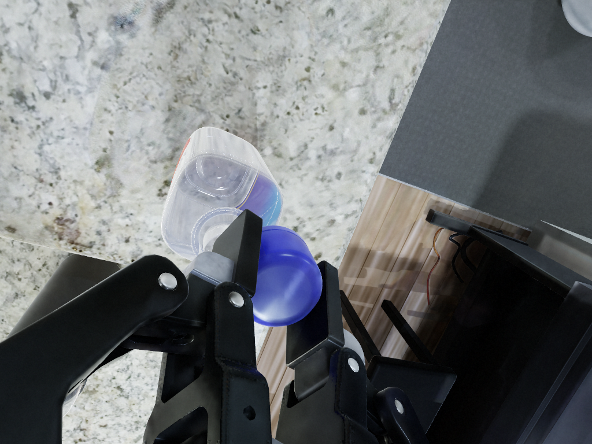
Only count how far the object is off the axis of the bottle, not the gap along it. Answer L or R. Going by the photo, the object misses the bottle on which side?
R
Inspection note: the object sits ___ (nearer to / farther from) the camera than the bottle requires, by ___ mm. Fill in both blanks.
Nearer to, 6 mm
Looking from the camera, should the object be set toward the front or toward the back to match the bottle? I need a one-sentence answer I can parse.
It should be set toward the back.
